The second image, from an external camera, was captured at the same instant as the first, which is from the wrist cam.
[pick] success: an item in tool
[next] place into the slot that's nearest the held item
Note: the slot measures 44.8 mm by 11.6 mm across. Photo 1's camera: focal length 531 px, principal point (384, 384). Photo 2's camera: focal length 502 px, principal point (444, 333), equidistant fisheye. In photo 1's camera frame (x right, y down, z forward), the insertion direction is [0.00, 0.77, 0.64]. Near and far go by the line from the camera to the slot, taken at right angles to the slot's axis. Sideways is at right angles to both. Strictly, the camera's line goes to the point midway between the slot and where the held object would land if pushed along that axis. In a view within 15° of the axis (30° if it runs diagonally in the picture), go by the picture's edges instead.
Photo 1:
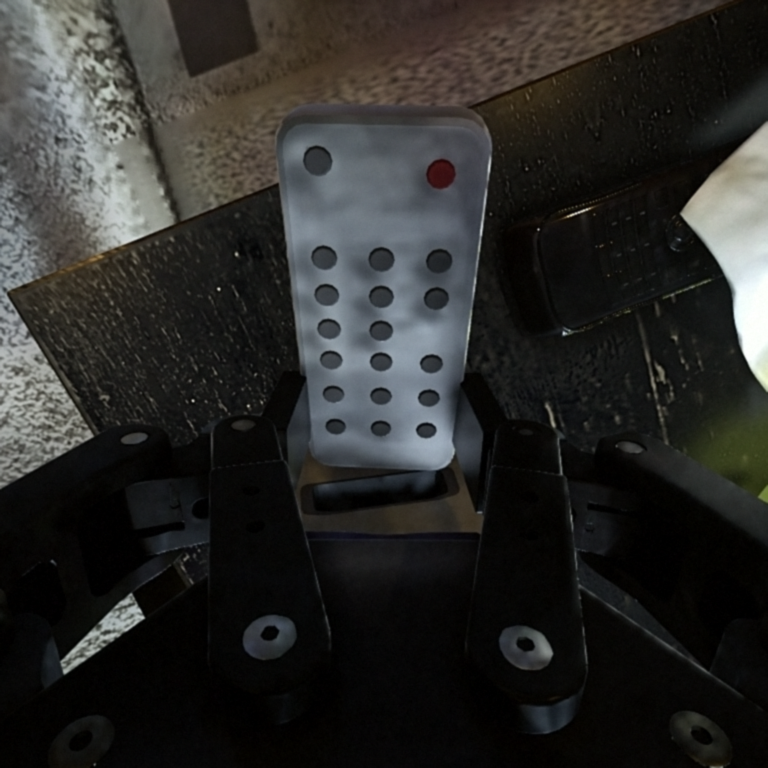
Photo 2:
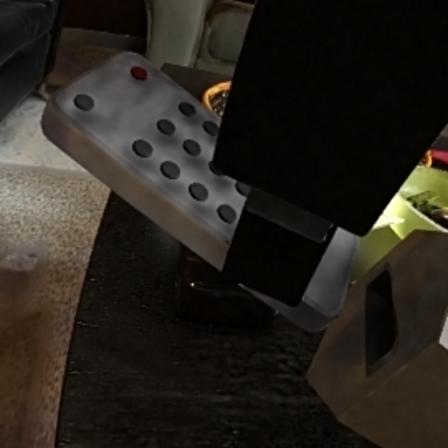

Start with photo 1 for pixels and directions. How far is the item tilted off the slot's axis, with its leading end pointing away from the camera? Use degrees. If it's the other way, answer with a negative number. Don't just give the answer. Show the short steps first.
Leading end at (381, 459)
50 mm back along its center line: (382, 323)
If it were straight, that would be at (381, 326)
The difference has a component of 3.5 px farther from the camera
At about 2.19 px/mm, that's 3.5 / 2.19 = 1.6 mm
Its tail end leans asin(1.6 / 50) = 2° that way, so its leading end points closer to the camera
=> -2
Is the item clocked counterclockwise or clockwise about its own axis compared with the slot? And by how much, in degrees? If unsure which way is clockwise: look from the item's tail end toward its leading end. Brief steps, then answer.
Across its leading end, its midline runs from (321, 456) to (442, 461)
Matched to the slot, that would run from (320, 466) to (440, 452)
So it's rolled about 13° clockwise
=> clockwise, 13°
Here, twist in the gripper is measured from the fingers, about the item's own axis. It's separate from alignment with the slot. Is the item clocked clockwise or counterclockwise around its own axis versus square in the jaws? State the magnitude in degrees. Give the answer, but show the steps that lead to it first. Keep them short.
Across its leading end, its midline runs from (321, 456) to (442, 461)
Square in the fingers, that would run from (320, 459) to (442, 459)
So it's rolled about 4° clockwise
=> clockwise, 4°
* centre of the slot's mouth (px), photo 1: (380, 490)
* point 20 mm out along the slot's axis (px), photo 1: (380, 449)
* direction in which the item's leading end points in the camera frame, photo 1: [-0.01, 0.79, 0.62]
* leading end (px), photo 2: (343, 283)
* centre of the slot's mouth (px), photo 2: (379, 311)
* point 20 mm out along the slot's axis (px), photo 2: (332, 274)
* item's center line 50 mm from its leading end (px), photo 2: (211, 182)
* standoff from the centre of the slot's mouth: 15.0 mm
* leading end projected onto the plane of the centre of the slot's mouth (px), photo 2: (378, 311)
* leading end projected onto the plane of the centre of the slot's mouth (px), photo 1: (381, 489)
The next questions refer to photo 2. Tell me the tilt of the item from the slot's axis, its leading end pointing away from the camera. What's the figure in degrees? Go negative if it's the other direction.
-1
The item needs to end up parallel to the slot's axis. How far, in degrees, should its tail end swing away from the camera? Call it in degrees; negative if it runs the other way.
-1
